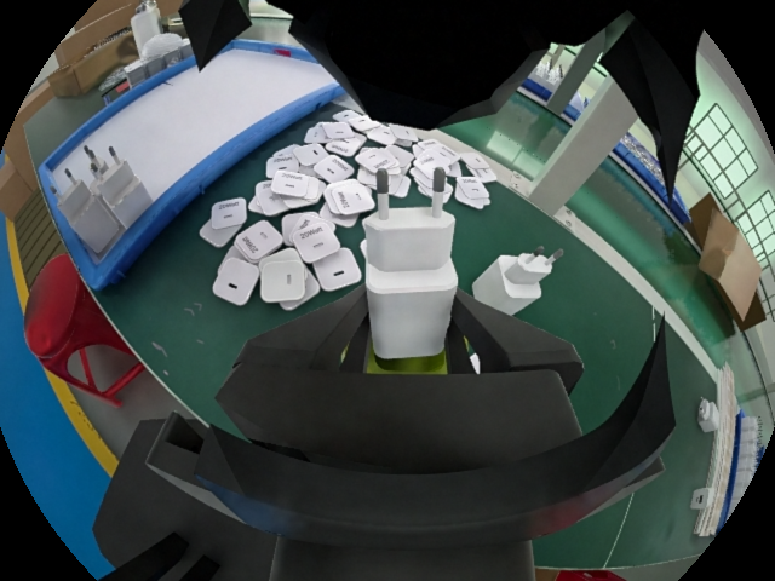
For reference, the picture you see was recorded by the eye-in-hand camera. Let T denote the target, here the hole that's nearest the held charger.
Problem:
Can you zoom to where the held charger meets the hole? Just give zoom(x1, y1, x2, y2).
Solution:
zoom(290, 160, 570, 440)
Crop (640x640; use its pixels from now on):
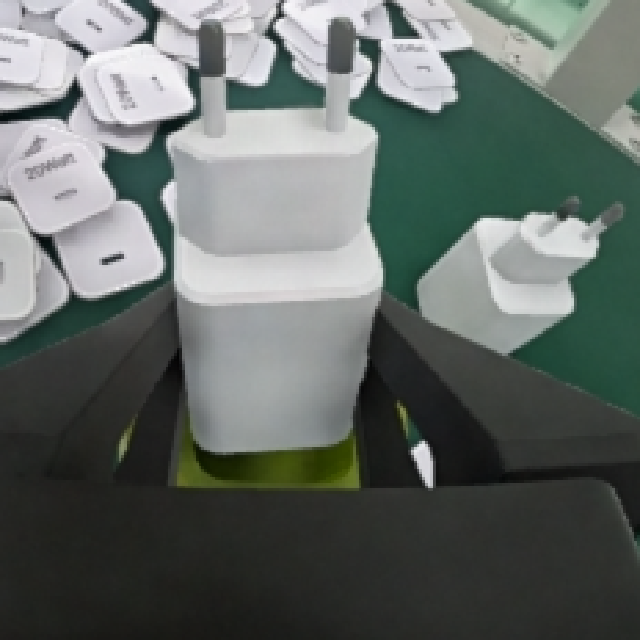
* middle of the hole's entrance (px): (275, 402)
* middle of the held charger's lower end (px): (267, 386)
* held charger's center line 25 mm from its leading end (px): (270, 305)
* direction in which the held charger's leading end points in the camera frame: [0.03, 0.71, 0.71]
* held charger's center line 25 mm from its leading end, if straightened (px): (303, 346)
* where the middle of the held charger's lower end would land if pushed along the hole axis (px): (254, 401)
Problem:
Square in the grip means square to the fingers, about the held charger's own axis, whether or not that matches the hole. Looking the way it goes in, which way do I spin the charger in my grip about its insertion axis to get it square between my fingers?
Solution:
Clockwise
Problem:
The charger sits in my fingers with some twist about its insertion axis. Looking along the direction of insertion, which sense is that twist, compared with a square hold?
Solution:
Counterclockwise
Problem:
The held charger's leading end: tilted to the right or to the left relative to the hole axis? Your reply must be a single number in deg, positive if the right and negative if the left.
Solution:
12.1
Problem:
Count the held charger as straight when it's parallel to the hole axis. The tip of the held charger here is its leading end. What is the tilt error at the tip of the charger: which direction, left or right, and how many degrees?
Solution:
Right, 12.1°
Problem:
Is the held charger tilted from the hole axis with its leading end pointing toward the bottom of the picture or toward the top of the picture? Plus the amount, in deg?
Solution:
19.9° down
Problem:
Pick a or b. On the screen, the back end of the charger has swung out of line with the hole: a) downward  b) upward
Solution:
b
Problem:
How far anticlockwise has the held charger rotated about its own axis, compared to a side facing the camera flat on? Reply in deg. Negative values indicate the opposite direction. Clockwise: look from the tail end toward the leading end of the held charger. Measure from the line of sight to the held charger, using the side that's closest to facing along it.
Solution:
7.5
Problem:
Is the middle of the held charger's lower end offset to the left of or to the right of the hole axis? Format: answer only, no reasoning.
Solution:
left
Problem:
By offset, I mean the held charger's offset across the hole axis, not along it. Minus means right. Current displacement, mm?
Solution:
5.2 mm
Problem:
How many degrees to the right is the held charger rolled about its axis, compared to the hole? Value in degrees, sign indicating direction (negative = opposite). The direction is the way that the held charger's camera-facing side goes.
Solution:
2.3
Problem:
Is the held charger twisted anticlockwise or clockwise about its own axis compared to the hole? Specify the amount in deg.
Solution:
2.3° anticlockwise
